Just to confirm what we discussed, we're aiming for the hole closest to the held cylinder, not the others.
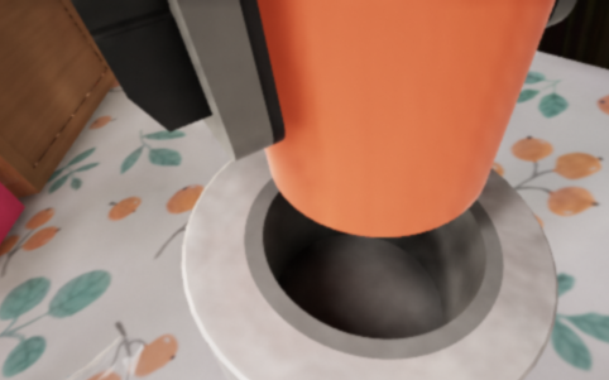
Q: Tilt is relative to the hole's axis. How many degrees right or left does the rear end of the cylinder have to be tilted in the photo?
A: 7° right.
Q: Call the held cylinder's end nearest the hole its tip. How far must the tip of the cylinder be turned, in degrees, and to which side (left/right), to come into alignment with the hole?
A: 7 degrees, left
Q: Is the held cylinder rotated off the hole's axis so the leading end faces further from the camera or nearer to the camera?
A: further
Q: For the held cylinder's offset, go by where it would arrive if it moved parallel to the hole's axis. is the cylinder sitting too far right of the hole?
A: no
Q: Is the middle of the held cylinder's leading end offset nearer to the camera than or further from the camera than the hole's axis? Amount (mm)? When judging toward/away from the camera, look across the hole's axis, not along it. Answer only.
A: 10.9 mm further
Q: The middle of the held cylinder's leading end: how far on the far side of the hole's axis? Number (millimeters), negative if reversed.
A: 10.9
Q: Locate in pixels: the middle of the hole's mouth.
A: (376, 233)
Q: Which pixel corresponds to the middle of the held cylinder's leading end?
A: (376, 154)
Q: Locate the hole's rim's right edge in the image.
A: (486, 257)
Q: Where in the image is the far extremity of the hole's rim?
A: (391, 159)
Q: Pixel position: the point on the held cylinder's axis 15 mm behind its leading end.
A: (379, 88)
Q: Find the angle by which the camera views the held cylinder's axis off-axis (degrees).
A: 48
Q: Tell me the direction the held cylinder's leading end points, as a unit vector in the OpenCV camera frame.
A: [0.02, 0.55, 0.83]
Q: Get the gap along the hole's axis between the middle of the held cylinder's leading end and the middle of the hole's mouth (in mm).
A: 12.0
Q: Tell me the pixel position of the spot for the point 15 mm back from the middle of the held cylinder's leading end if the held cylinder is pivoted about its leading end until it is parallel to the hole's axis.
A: (389, 87)
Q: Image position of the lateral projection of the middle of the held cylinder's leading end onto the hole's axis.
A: (385, 194)
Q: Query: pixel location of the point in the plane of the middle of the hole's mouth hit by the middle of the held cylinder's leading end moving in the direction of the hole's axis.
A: (368, 194)
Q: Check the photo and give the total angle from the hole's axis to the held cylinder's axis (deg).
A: 7
